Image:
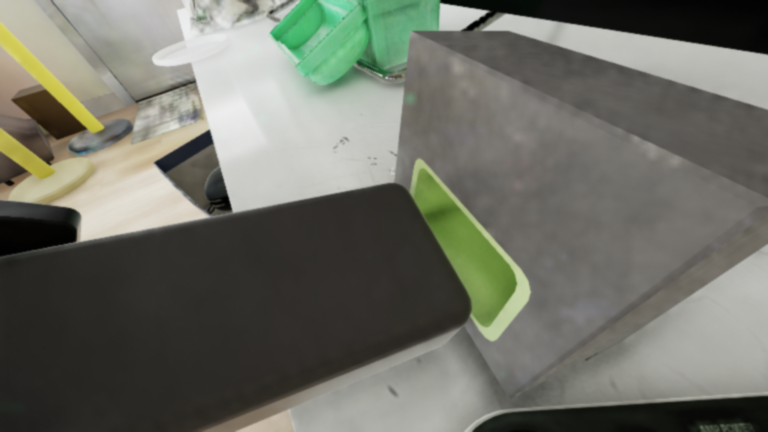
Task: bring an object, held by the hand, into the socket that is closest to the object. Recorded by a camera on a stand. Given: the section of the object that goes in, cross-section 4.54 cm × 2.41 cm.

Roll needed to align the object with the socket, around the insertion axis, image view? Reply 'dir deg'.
ccw 8

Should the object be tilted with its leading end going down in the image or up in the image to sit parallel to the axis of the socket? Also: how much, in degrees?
0°

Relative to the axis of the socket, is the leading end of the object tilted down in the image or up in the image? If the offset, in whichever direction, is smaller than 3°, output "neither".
neither

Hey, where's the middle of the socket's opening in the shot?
(449, 240)

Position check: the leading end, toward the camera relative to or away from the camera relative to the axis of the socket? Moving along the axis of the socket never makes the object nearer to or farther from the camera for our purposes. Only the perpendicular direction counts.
away

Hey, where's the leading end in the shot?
(428, 254)

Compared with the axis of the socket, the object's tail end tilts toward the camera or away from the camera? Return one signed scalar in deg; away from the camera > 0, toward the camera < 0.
0

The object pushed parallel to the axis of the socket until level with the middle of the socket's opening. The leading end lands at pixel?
(445, 250)

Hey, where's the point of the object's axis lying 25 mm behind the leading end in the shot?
(347, 278)

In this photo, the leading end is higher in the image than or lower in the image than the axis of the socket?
lower

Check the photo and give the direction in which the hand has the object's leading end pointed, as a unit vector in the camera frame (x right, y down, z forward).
[0.93, -0.21, 0.30]
